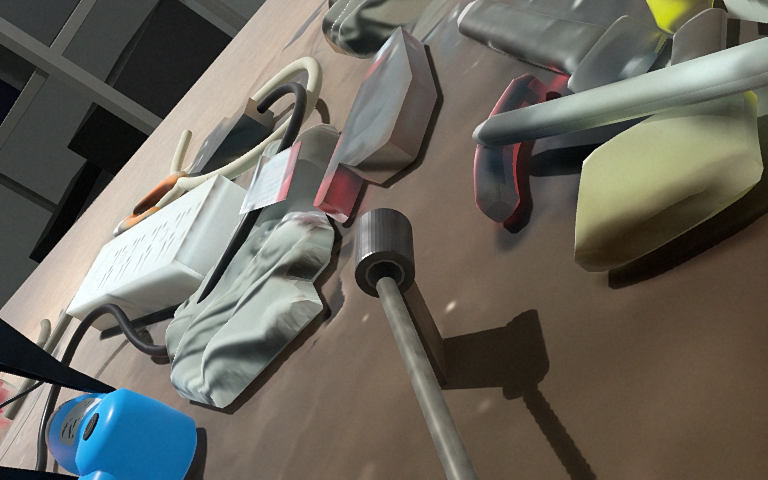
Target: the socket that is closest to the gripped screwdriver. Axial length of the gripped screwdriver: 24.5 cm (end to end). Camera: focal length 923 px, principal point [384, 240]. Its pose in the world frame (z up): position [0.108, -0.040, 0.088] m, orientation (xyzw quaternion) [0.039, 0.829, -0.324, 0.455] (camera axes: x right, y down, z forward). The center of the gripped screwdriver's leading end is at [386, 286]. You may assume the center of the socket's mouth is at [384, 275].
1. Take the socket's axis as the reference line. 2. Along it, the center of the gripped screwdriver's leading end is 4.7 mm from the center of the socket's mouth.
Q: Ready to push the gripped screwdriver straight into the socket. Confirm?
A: No. Tilt the gripped screwdriver's rear end 9° left and 14° away from the camera, pivoting on its leading end. Then push it straight in.
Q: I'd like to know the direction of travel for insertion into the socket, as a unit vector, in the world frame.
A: [0.39, -0.92, 0.00]
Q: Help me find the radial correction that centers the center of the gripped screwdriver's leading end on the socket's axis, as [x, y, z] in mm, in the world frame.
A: [0.3, 0.1, 0.1]
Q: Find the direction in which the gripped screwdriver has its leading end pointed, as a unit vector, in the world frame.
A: [0.64, -0.77, -0.04]
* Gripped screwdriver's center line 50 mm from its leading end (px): [425, 384]
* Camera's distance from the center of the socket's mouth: 23.9 cm
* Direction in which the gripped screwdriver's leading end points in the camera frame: [-0.16, -0.36, 0.92]
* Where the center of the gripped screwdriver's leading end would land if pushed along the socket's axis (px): [385, 274]
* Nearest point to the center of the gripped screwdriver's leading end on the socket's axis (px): [385, 286]
